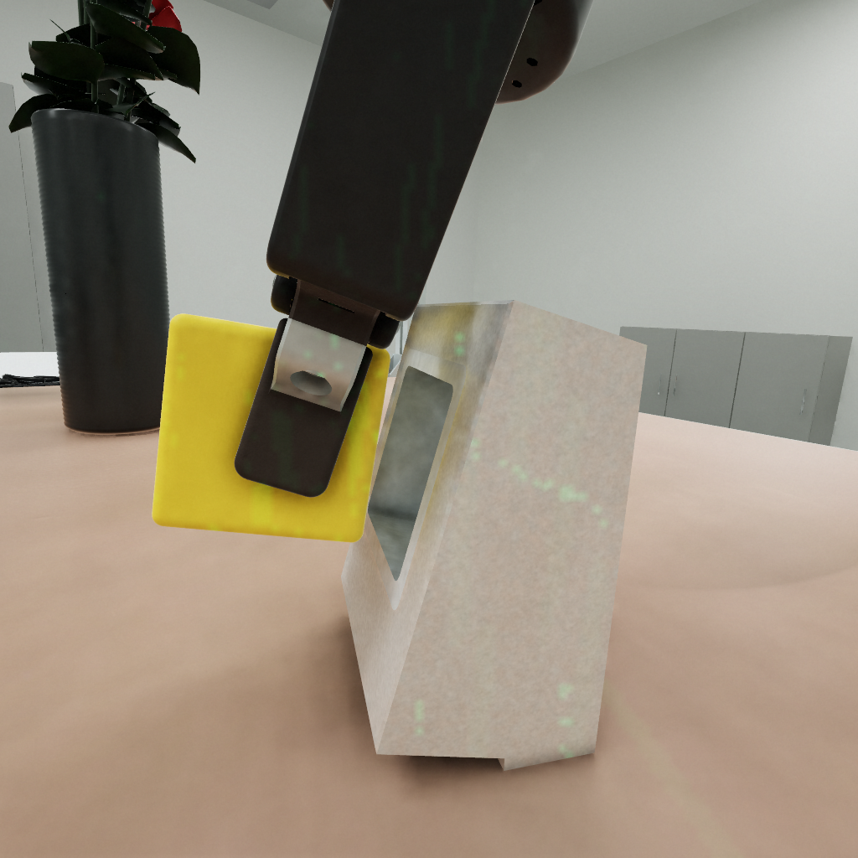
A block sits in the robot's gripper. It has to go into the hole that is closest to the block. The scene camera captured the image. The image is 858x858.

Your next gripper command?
Tilt the block's tail end 5.3° toward the top of the picture and 5.7° to the near side, pivoting on its leading end. Shift the block 5.7 mm toward the bottom of the picture and 3.8 mm to the near side. Then slide it straight in.
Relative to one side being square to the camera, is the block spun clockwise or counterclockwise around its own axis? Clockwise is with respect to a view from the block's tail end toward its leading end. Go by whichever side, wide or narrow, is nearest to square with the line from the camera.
Clockwise
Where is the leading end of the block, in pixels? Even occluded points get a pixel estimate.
(369, 432)
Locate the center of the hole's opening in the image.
(402, 459)
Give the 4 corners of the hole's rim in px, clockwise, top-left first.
(407, 364), (455, 386), (396, 585), (366, 510)
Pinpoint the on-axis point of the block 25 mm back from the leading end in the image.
(282, 420)
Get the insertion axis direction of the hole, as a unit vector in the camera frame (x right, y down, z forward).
[0.93, 0.22, 0.30]
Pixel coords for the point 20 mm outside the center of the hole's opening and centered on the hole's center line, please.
(335, 445)
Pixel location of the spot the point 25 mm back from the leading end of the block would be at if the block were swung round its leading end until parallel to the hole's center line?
(283, 412)
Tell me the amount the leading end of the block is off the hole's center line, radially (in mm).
6.9
